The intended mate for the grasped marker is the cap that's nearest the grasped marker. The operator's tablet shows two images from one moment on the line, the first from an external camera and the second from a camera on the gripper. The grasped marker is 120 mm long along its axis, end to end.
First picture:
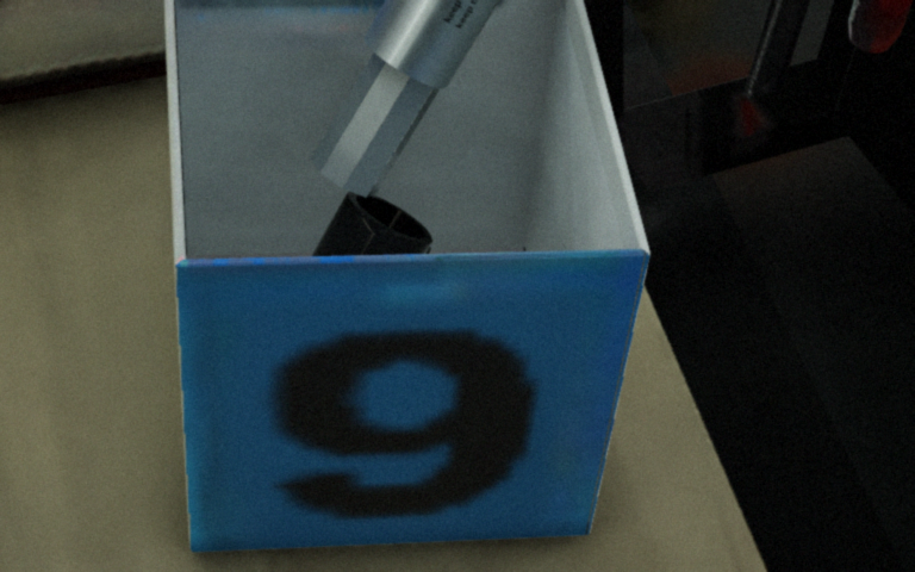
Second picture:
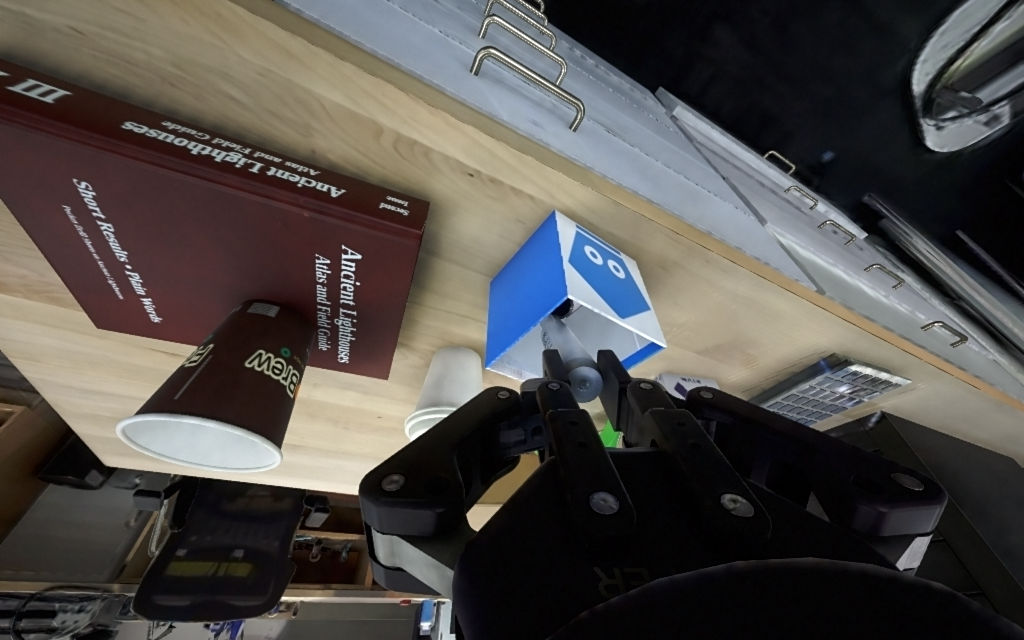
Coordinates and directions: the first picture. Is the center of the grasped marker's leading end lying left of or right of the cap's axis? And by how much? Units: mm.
left, 13.6 mm
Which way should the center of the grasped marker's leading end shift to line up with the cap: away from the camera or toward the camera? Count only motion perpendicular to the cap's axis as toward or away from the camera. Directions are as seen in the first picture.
away
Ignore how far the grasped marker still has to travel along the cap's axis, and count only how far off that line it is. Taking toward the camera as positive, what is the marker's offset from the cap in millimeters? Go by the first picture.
7.8 mm
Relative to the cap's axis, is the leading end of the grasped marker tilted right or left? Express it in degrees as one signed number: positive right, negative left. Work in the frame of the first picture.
-1
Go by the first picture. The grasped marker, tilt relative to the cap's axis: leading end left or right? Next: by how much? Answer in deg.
left, 1°
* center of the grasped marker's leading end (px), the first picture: x=343, y=176
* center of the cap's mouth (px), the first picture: x=390, y=216
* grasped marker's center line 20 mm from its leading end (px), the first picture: x=388, y=100
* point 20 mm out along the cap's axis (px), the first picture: x=434, y=141
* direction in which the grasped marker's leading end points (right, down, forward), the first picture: [-0.51, 0.80, 0.31]
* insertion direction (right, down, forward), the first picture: [-0.50, 0.82, 0.27]
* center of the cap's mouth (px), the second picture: x=559, y=305
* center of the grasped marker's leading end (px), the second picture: x=550, y=324
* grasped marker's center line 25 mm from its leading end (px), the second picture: x=555, y=331
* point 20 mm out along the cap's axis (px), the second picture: x=562, y=309
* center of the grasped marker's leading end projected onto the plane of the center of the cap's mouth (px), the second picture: x=550, y=323
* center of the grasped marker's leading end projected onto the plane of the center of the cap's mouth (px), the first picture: x=333, y=193
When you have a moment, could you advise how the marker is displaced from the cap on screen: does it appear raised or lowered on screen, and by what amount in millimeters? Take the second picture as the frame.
Lowered, 14.0 mm
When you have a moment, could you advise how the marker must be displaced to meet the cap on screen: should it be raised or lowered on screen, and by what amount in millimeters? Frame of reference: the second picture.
Raised, 14.0 mm
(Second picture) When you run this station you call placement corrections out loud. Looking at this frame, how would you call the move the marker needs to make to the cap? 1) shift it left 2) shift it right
2
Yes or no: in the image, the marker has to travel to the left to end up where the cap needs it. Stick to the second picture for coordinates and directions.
No
